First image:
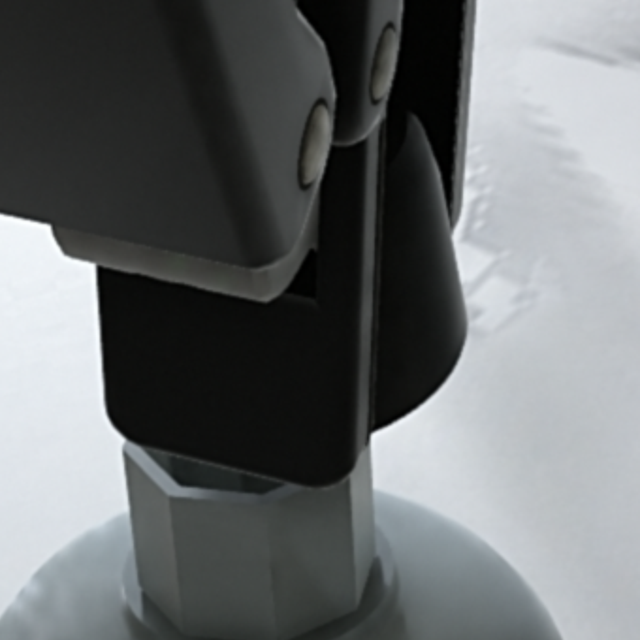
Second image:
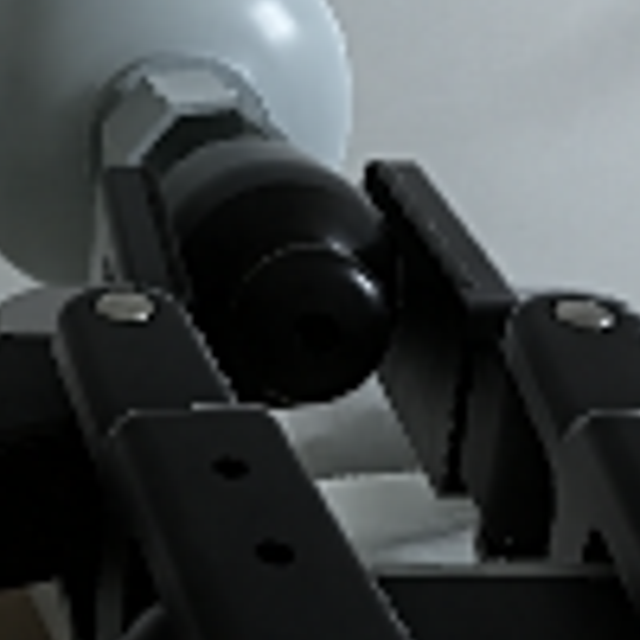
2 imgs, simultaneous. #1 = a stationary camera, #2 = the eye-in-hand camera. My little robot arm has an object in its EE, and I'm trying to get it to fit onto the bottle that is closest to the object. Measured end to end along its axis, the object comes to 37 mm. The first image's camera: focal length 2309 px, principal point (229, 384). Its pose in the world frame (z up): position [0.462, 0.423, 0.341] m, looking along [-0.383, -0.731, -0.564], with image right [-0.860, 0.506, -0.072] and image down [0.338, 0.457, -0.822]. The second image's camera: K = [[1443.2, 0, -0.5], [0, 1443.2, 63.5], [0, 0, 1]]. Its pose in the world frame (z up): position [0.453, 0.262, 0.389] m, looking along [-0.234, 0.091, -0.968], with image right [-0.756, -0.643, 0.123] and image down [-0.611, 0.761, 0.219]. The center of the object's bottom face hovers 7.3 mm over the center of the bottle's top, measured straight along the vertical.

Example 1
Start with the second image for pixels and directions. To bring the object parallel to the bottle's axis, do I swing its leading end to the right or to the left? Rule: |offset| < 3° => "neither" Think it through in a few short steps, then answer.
Leading end at (245, 248)
30 mm back along its center line: (301, 314)
If it were straight, that would be at (330, 349)
The difference has a component of 29.5 px to the left
At about 9.54 px/mm, that's 29.5 / 9.54 = 3.1 mm
Its rear end leans asin(3.1 / 30) = 6° that way, so its leading end points to the right
=> left
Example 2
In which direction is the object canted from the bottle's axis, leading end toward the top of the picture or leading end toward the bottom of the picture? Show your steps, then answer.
Leading end at (245, 248)
30 mm back along its center line: (301, 314)
If it were straight, that would be at (330, 349)
The difference has a component of 34.6 px toward the top of the picture
At about 9.23 px/mm, that's 34.6 / 9.23 = 3.7 mm
Its rear end leans asin(3.7 / 30) = 7° that way, so its leading end points toward the bottom of the picture
=> down
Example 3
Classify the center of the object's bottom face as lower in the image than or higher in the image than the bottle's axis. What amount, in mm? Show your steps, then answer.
Leading end at (245, 248), bottle at (210, 182)
Gap along the axis ≈ 7.3 mm
Pushed straight on, it lands at (229, 228)
Its miss has a component of 47.2 px toward the bottom of the picture
Scale that way ≈ 7.57 px/mm
Offset = 47.2 / 7.57 = 6.2 mm
=> lower, 6.2 mm
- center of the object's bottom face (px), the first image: (316, 356)
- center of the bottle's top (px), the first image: (246, 430)
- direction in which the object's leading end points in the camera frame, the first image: [0.22, 0.77, 0.60]
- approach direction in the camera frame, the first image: [0.07, 0.82, 0.56]
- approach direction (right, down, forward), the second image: [-0.12, -0.22, 0.97]
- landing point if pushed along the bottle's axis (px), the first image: (320, 423)
